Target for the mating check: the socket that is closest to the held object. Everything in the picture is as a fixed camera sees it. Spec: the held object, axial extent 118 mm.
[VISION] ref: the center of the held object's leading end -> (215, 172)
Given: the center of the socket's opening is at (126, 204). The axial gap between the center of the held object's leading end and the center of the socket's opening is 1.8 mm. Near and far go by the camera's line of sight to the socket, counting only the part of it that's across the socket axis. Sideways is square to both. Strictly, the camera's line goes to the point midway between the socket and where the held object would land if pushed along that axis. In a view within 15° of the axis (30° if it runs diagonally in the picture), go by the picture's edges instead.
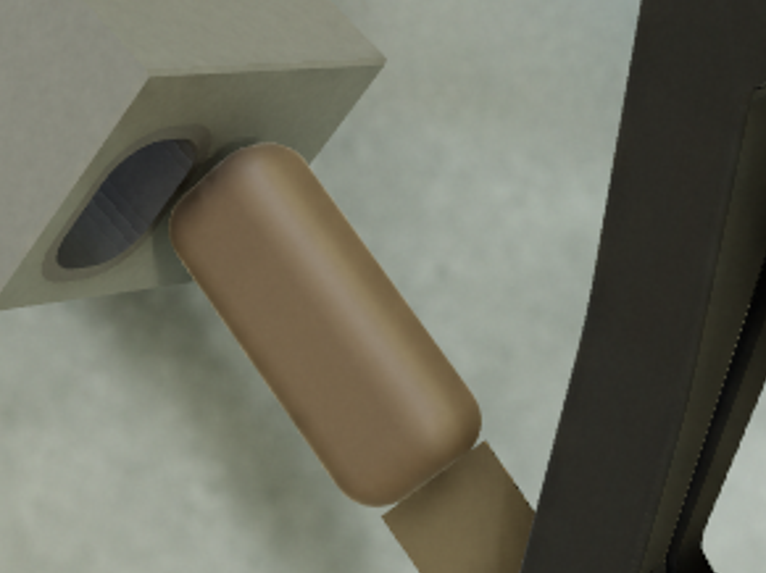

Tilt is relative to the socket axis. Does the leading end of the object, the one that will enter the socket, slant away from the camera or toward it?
toward

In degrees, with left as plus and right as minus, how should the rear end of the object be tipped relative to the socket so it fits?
-6°

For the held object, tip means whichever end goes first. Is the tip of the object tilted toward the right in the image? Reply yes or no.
yes

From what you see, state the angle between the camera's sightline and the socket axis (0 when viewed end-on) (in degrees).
66°

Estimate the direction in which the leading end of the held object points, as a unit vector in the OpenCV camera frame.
[-0.52, -0.80, 0.30]

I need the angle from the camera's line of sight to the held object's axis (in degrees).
77°

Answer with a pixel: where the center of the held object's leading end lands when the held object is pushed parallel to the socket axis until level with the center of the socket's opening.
(203, 158)

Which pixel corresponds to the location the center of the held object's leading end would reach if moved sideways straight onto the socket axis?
(138, 218)
